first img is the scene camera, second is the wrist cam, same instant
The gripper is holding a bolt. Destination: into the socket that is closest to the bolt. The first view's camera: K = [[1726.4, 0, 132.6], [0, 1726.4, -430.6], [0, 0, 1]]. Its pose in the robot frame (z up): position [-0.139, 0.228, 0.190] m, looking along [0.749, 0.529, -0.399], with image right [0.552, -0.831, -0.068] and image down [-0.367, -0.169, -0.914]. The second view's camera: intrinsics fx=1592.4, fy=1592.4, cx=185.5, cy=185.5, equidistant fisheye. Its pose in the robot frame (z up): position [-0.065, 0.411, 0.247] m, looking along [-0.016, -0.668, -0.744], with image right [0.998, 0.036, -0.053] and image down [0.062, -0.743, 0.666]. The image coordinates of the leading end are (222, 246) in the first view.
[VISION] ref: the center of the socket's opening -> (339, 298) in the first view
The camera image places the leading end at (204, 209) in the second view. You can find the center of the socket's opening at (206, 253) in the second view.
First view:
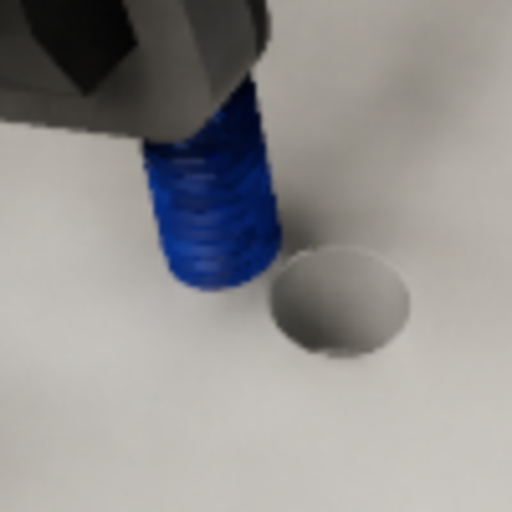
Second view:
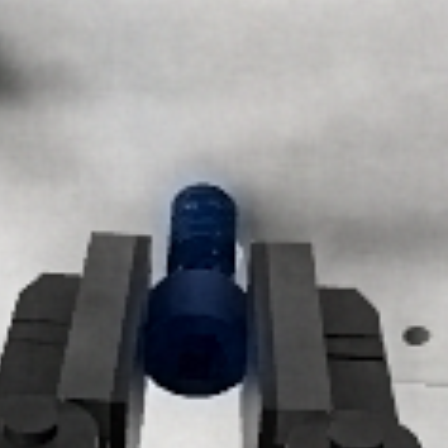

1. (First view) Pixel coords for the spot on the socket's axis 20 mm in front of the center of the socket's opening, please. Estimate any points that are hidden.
(332, 50)
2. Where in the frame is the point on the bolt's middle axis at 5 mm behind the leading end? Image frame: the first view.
(210, 185)
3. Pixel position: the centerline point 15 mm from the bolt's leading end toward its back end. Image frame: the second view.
(199, 283)
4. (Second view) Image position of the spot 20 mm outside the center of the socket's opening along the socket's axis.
(198, 370)
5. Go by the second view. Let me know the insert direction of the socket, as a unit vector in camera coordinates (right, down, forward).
[0.05, -0.67, 0.74]
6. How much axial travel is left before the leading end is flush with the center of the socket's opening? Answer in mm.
1 mm
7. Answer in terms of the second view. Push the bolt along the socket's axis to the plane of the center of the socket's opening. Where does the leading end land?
(205, 205)
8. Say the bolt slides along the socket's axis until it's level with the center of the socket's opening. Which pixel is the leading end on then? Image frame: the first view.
(223, 254)
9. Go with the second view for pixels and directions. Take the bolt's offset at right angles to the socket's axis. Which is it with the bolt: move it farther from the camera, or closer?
Move it farther from the camera, 8 mm.
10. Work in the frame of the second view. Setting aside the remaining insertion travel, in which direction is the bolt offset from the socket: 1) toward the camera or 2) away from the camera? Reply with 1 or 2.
1
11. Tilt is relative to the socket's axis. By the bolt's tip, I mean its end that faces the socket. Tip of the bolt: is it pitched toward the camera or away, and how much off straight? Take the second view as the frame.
Away, 7°
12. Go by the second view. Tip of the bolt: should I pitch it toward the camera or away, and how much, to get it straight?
Toward, 7°
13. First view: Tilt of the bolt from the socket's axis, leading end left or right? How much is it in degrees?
6 deg right
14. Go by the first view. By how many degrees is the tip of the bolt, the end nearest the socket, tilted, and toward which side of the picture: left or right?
6° to the right
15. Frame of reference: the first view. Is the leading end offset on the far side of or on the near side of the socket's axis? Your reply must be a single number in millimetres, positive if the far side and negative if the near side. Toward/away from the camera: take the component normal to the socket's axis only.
+4
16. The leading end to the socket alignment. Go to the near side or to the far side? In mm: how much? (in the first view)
4 mm to the near side
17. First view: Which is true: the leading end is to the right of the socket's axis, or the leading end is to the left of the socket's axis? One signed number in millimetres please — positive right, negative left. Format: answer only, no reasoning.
-8
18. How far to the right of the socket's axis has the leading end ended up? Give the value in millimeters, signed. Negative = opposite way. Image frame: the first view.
-8
